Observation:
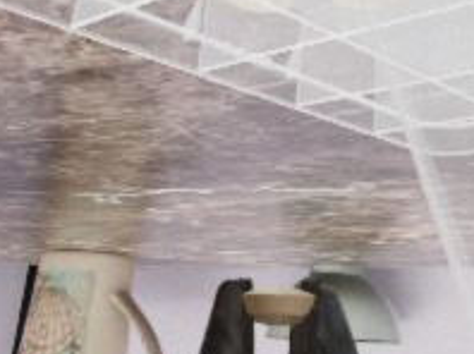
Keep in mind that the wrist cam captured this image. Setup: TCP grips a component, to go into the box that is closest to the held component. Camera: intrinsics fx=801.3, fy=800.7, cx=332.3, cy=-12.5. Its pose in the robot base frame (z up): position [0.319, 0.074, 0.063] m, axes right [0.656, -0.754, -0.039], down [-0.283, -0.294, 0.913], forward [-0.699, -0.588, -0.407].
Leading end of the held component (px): (278, 285)
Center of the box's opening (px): (313, 76)
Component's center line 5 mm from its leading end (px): (277, 320)
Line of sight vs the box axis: 72°
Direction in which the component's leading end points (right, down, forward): [0.02, -0.92, 0.40]
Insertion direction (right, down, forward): [0.04, -0.91, 0.41]
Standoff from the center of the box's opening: 3.35 cm
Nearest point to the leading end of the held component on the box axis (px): (303, 285)
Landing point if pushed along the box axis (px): (291, 79)
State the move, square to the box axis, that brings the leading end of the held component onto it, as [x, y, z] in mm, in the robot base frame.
[4.1, -1.5, 0.0]
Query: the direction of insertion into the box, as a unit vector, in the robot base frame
[0.00, 0.00, -1.00]
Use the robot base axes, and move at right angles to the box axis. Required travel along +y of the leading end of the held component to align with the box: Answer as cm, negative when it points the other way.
-0.15
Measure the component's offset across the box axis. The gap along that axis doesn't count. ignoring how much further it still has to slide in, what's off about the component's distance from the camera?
it's too far
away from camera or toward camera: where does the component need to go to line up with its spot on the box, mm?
toward camera, 2.3 mm
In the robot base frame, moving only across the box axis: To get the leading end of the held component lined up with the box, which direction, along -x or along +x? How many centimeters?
+x, 0.41 cm
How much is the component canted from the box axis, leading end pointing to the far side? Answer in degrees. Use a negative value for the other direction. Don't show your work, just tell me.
0
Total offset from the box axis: 0.44 cm
